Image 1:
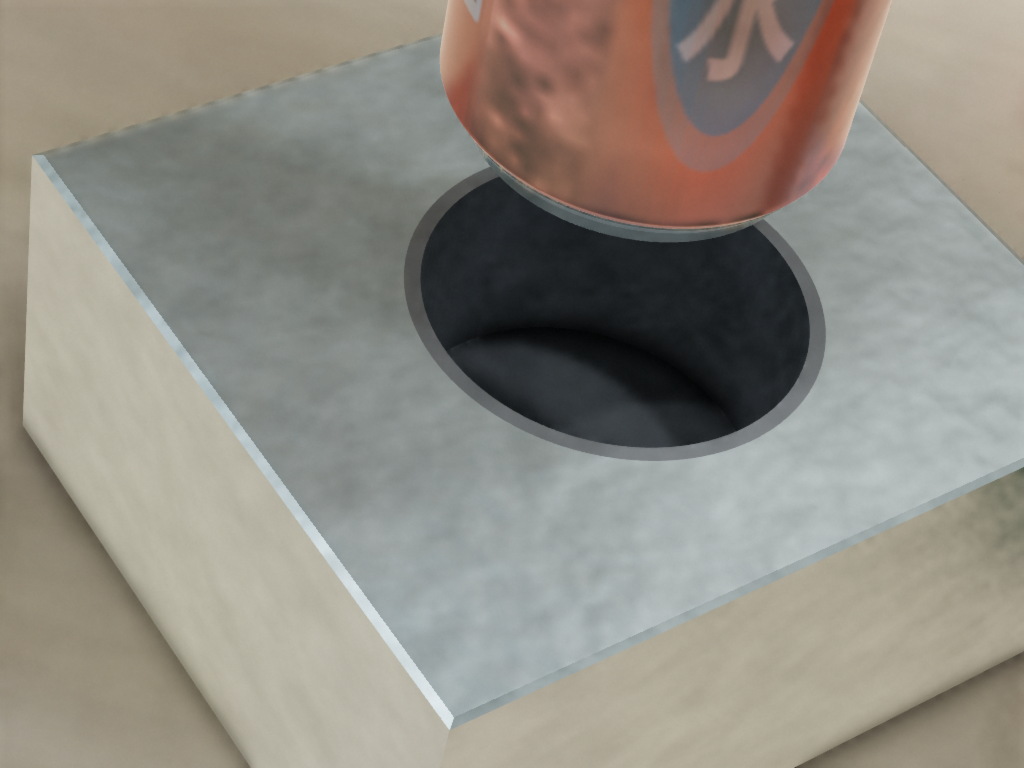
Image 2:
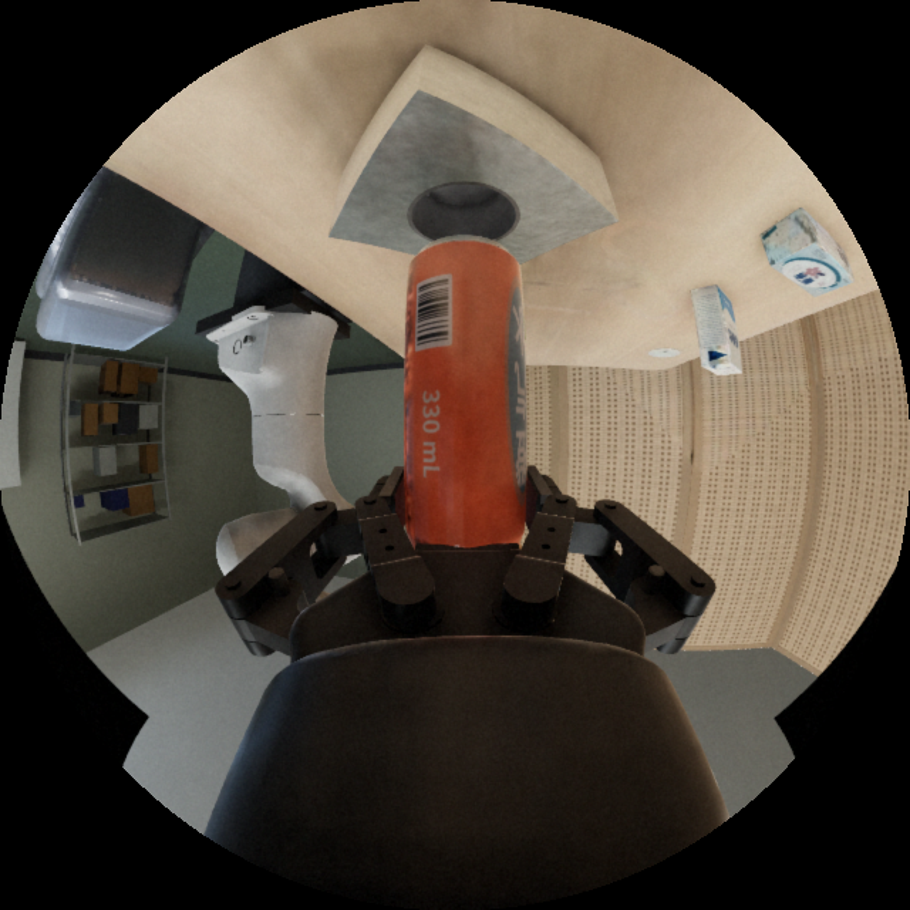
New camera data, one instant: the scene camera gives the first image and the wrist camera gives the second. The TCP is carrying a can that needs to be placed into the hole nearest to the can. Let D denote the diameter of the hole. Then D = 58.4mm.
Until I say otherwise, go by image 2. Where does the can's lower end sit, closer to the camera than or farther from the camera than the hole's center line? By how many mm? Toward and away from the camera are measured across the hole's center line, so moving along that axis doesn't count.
Closer, 4 mm
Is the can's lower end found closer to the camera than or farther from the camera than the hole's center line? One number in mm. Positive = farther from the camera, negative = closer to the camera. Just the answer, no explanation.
-4
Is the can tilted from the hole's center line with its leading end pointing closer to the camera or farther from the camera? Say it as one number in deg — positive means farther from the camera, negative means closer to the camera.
1
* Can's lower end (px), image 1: (635, 122)
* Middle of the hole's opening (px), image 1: (616, 297)
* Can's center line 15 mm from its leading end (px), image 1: (656, 38)
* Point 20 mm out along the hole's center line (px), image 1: (643, 199)
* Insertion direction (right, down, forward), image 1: [-0.16, 0.67, 0.72]
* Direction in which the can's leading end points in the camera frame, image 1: [-0.15, 0.67, 0.72]
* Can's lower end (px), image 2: (463, 260)
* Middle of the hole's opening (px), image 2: (463, 218)
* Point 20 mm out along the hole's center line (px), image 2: (464, 244)
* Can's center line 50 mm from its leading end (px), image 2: (464, 349)
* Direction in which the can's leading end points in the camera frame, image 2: [0.00, -1.00, -0.05]
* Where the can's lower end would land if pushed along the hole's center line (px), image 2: (462, 214)
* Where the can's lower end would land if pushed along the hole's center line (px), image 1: (590, 290)
